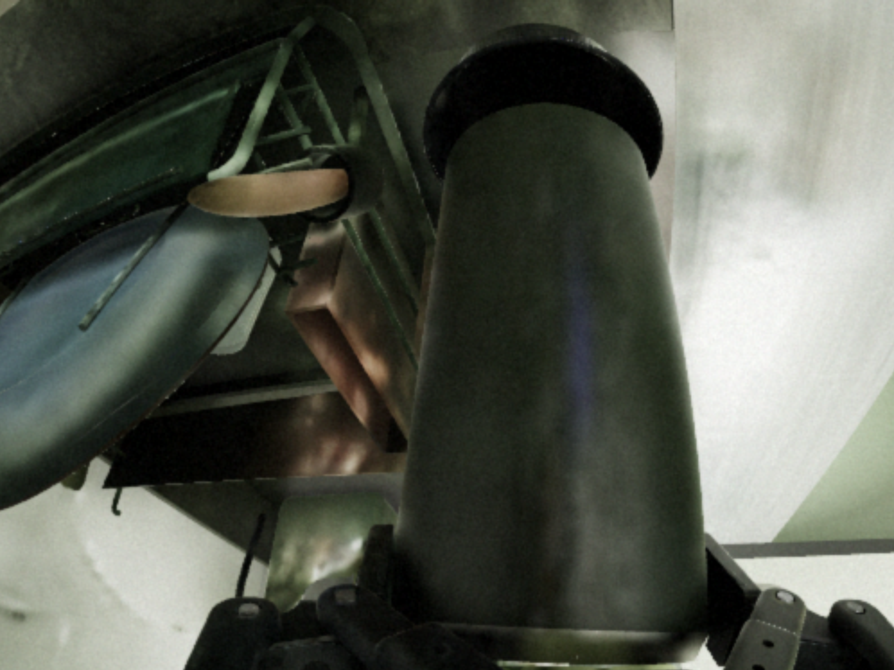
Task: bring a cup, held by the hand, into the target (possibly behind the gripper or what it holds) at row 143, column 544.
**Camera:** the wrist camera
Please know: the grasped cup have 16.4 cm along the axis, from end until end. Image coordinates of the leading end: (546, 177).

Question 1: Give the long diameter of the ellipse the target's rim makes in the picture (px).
228 px

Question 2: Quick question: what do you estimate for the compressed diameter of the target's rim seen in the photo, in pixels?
183 px

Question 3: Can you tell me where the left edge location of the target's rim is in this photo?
(431, 155)

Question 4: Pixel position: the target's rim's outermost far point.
(553, 227)

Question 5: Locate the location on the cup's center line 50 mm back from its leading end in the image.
(552, 289)

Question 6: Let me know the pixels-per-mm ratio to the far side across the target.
2.3

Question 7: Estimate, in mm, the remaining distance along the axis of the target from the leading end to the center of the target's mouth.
9.4 mm

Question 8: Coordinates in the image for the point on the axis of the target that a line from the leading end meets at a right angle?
(545, 157)

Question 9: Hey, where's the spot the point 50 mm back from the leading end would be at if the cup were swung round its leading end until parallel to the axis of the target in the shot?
(555, 270)

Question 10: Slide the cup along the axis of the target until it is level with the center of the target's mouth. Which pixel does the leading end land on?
(544, 163)

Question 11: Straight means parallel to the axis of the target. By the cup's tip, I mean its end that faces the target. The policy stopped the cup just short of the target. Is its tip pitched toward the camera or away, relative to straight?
Its tip is pitched toward the camera.

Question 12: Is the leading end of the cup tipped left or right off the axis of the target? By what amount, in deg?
Right, 2°

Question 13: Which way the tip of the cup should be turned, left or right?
It should be turned to the left.

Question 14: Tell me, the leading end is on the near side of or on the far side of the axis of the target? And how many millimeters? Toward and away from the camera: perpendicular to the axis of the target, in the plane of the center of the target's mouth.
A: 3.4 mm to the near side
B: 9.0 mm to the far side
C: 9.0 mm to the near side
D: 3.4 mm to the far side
B
